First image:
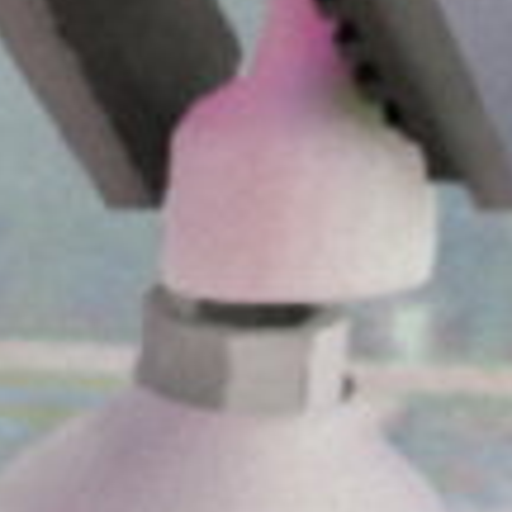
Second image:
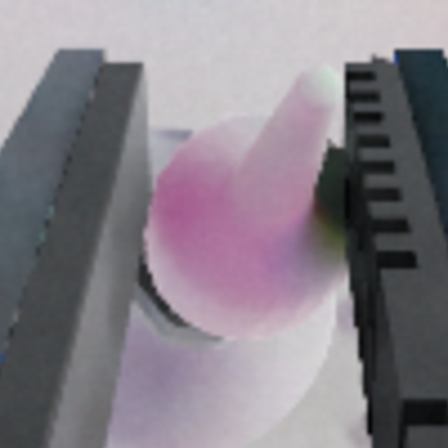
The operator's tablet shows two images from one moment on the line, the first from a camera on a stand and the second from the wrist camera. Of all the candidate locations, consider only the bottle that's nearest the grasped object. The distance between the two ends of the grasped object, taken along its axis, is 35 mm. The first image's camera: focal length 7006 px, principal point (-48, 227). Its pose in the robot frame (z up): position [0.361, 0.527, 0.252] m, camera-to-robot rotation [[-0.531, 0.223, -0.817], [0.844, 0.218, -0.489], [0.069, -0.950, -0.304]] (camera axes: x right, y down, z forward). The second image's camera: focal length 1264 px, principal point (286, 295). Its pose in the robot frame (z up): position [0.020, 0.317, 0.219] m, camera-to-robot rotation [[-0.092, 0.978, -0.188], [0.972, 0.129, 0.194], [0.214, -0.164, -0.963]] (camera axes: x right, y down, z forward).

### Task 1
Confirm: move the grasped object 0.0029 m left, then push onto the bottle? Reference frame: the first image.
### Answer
Not yet. Tilt the grasped object's top 2 deg right and 5 deg toward the camera, pivoting on its bottom. Then make that move, and slide it straight on.
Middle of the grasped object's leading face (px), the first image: (294, 288)
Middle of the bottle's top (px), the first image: (246, 304)
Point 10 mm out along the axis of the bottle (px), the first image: (259, 150)
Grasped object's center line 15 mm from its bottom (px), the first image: (305, 51)
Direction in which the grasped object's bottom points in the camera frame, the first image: [-0.03, 0.97, 0.22]
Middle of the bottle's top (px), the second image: (208, 259)
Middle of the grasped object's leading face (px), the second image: (243, 244)
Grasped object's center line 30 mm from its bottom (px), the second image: (299, 113)
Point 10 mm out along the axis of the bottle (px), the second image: (229, 234)
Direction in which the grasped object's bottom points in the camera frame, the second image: [-0.14, 0.22, 0.96]
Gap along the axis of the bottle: 0.0013 m
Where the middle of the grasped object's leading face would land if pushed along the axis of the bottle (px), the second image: (240, 247)
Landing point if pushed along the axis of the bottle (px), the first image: (293, 308)
